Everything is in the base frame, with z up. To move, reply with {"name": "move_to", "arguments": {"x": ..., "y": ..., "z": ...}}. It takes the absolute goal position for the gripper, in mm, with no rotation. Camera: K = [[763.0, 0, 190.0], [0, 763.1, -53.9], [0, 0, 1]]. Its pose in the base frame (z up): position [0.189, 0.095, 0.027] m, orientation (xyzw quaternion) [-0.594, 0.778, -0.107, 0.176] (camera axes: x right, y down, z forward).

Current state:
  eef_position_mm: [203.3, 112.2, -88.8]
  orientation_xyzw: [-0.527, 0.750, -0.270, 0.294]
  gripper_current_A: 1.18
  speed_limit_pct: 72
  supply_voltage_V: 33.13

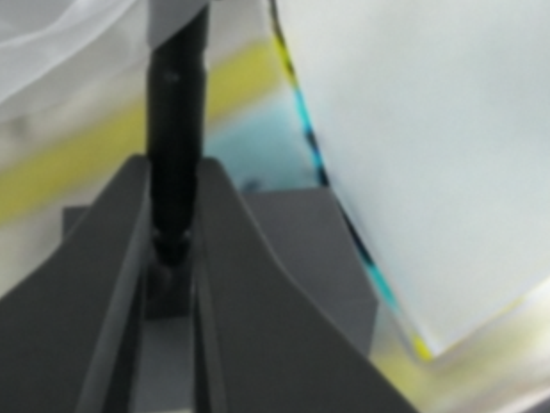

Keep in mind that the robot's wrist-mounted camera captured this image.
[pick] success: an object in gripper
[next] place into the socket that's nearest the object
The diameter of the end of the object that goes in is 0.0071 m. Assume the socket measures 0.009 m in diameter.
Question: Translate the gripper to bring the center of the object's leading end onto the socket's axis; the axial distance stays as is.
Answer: {"name": "move_to", "arguments": {"x": 203.0, "y": 116.8, "z": -86.8}}
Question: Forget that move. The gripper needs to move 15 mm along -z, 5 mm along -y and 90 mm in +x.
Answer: {"name": "move_to", "arguments": {"x": 293.3, "y": 107.2, "z": -103.8}}
